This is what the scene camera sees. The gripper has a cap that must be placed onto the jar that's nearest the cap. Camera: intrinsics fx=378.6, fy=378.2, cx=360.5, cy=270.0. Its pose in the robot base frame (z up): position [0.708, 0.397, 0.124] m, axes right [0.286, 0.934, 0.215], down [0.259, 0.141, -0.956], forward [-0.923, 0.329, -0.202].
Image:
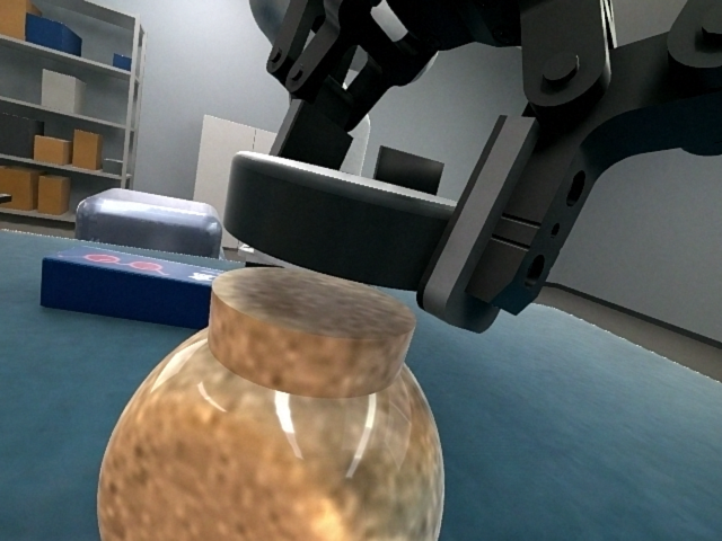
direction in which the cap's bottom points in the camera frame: [-0.24, 0.94, 0.26]
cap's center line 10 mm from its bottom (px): (361, 207)
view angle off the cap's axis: 78.6°
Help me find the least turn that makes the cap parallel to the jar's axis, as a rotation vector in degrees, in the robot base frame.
[0, -3, 0]
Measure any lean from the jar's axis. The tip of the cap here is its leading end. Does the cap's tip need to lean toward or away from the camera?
It needs to lean toward the camera.
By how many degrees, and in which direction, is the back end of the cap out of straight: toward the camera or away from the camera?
3.3°, toward the camera
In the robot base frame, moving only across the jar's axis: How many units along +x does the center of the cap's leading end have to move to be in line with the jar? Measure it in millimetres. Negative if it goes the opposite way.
-2.2
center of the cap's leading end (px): (352, 245)
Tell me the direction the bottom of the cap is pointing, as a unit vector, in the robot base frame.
[-0.06, 0.00, -1.00]
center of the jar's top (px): (318, 296)
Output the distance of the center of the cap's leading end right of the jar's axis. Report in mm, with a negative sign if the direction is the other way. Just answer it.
+6.1
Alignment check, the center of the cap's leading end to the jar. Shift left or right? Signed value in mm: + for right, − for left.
-6.1
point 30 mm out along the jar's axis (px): (341, 184)
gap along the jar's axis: 15.6 mm
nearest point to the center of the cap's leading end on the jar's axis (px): (330, 240)
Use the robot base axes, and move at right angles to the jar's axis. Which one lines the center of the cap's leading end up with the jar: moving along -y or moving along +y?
-y
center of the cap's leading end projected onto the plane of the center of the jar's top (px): (340, 301)
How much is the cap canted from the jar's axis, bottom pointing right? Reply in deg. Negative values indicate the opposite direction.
-1.1
